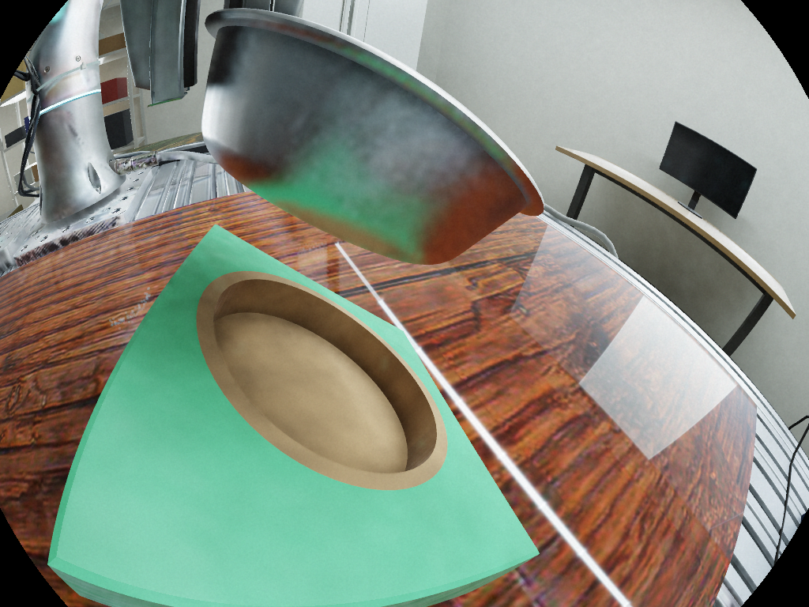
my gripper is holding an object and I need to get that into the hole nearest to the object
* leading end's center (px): (324, 196)
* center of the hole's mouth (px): (337, 360)
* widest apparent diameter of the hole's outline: 264 px
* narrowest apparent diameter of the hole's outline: 132 px
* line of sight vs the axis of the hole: 63 degrees
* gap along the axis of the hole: 32 mm
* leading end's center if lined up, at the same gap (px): (414, 262)
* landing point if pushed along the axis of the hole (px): (250, 310)
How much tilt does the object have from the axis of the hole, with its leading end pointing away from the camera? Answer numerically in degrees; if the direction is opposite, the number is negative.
8
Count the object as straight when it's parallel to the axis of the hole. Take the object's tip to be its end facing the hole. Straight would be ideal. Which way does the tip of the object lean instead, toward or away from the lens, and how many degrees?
Away from the lens, 8°
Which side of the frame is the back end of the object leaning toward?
Left
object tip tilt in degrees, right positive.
6
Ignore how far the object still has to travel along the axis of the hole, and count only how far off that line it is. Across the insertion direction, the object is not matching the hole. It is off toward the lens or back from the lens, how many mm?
Toward the lens, 5 mm.
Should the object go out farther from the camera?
Yes
